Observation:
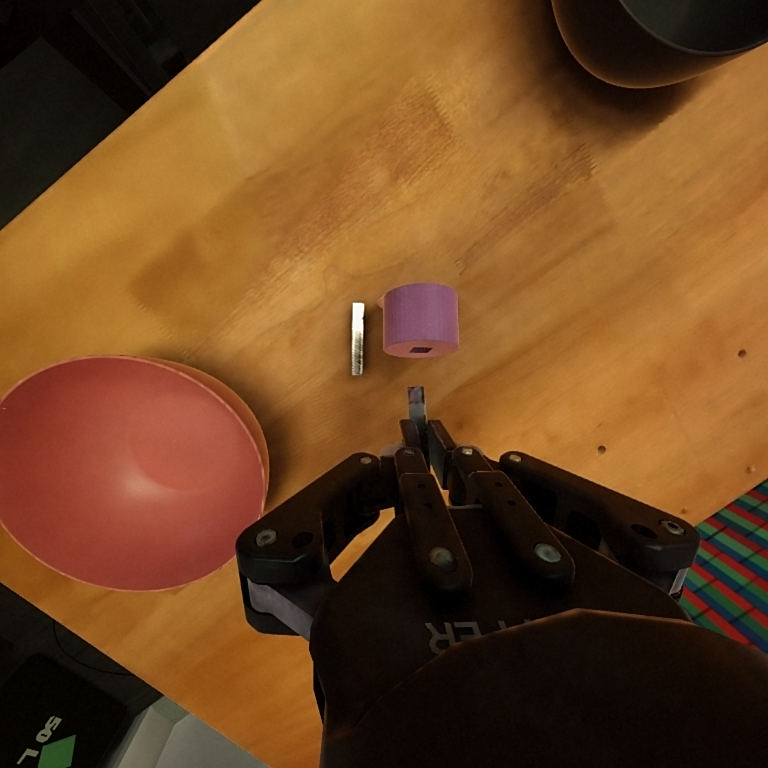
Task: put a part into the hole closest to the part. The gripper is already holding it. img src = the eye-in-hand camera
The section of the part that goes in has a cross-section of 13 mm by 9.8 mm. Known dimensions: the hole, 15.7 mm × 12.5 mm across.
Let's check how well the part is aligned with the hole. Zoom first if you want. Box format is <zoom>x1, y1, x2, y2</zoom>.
<zoom>310, 280, 460, 430</zoom>
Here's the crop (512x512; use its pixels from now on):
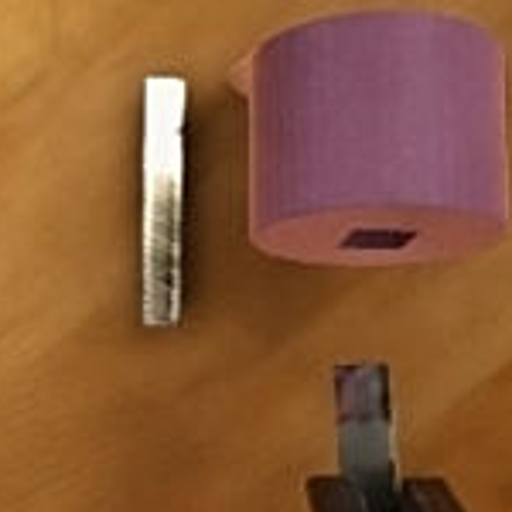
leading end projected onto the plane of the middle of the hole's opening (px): (360, 236)
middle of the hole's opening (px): (377, 239)
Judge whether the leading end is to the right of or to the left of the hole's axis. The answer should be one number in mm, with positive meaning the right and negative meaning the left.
-3.0
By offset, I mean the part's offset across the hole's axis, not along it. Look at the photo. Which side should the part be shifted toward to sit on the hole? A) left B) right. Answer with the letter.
B
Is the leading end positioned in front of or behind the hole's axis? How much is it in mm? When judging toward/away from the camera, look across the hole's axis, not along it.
Unclear from this view: somewhere between 12.0 mm in front and 0.0 mm. I'd look again from closer, or from another side.
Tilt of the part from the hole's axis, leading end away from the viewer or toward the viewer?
away
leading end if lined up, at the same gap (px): (380, 373)
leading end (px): (363, 372)
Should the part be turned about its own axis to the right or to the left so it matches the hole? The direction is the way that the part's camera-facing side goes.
right
